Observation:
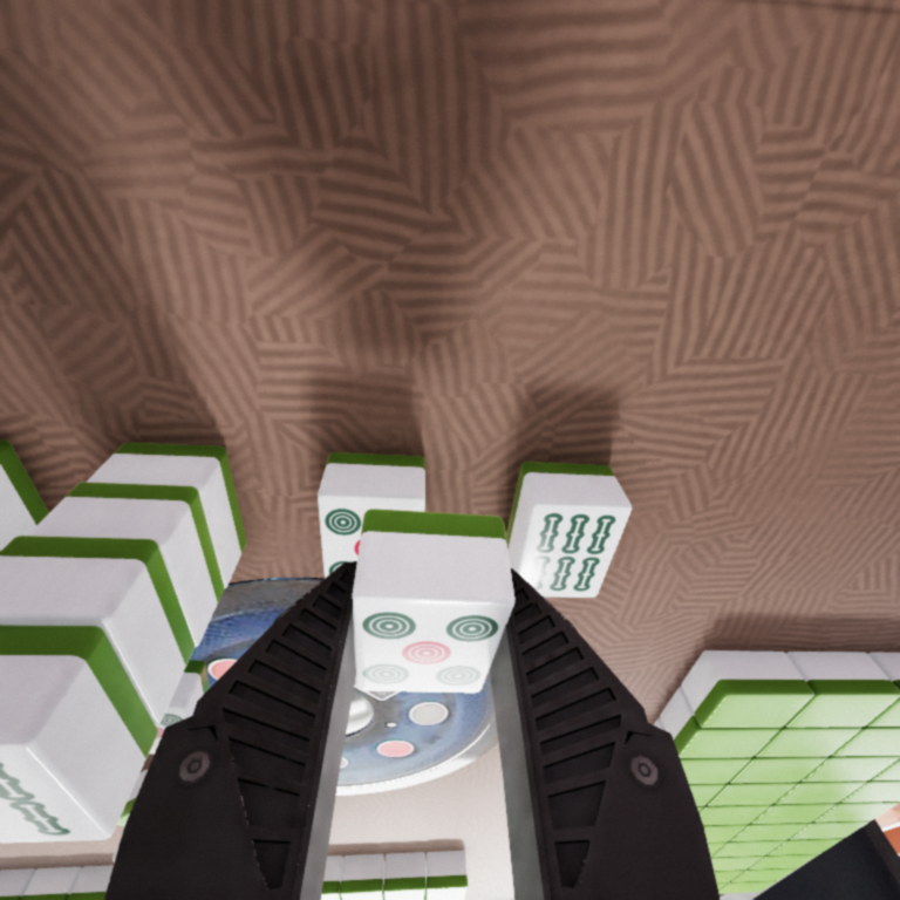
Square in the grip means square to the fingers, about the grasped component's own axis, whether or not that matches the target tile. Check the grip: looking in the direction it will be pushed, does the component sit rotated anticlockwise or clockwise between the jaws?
It sits rotated clockwise between the jaws.
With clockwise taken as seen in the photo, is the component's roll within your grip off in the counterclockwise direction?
No
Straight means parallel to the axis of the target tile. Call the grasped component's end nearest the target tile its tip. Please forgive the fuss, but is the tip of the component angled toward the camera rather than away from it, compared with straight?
Yes
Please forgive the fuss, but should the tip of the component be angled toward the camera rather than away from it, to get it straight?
No
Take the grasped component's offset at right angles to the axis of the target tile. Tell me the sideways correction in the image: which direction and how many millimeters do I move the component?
Left, 18.0 mm
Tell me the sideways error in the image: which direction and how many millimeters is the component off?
Right, 18.0 mm
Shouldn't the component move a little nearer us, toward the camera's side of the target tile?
No
